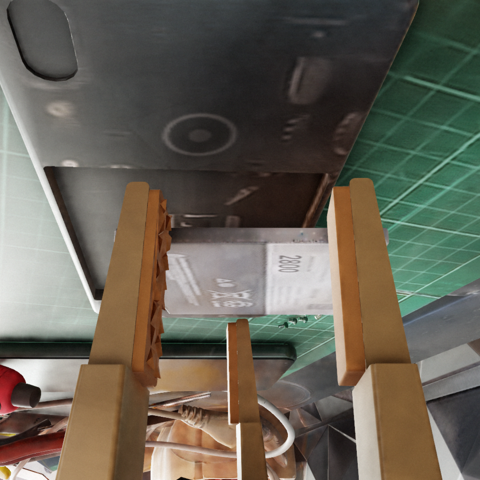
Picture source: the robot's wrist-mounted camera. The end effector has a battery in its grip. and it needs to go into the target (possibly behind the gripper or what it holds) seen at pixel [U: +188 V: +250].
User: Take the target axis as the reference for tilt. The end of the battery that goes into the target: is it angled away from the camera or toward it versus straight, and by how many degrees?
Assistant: Toward the camera, 7.3°
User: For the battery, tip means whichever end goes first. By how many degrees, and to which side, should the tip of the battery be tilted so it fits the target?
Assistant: 2.7° to the left
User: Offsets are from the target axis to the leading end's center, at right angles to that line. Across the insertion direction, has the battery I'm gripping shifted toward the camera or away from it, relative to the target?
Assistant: It has shifted away from the camera.
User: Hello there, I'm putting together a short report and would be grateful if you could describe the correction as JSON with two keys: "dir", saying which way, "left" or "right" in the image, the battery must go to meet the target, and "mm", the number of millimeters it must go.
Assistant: {"dir": "left", "mm": 17.9}
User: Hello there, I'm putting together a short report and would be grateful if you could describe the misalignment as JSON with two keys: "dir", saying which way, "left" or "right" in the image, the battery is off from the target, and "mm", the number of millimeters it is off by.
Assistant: {"dir": "right", "mm": 17.9}
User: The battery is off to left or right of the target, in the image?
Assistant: Right
